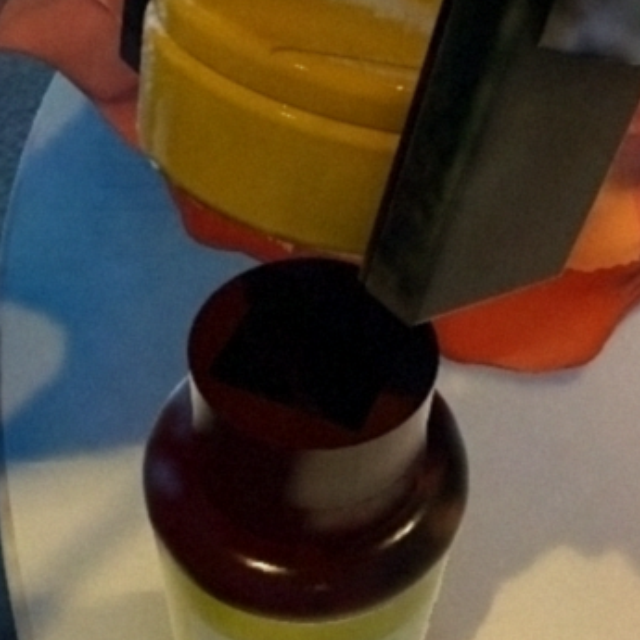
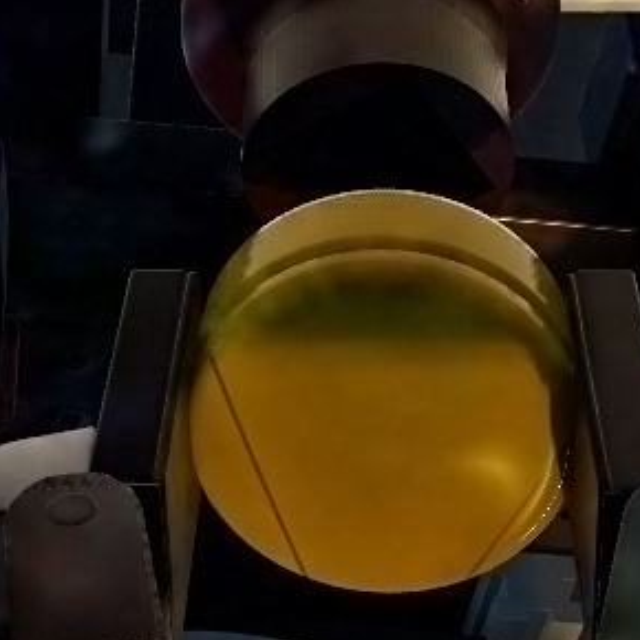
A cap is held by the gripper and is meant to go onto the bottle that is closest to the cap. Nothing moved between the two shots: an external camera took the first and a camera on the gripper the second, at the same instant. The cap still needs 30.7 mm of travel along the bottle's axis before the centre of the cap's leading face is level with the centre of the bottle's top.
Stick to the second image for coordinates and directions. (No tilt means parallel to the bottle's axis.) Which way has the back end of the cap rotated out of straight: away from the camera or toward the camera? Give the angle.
Toward the camera, 16°

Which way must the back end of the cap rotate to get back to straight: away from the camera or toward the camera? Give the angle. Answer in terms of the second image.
Away from the camera, 16°

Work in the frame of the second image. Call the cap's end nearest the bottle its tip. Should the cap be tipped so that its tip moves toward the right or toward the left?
Its tip should move toward the left.
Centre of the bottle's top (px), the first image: [314, 344]
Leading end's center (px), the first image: [327, 153]
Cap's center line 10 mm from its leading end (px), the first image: [351, 64]
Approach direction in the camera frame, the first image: [-0.05, 0.67, 0.74]
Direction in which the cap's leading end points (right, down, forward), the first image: [-0.24, 0.79, 0.57]
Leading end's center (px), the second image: [384, 355]
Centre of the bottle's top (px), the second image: [377, 168]
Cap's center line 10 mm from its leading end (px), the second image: [383, 407]
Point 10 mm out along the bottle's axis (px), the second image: [380, 226]
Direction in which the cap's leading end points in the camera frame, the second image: [0.10, -0.46, 0.88]
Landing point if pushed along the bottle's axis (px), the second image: [374, 165]
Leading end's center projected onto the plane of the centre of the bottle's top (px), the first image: [317, 341]

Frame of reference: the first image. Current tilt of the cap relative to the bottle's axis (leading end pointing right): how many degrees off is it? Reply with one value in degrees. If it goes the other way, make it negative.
-10

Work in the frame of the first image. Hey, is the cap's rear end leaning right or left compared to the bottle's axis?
Right

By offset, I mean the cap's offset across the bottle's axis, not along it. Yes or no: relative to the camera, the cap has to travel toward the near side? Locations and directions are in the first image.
Yes

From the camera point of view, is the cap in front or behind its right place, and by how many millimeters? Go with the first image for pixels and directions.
Behind, 0.6 mm

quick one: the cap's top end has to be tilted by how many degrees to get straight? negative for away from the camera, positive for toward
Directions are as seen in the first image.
+12°

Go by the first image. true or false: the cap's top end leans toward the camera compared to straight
false
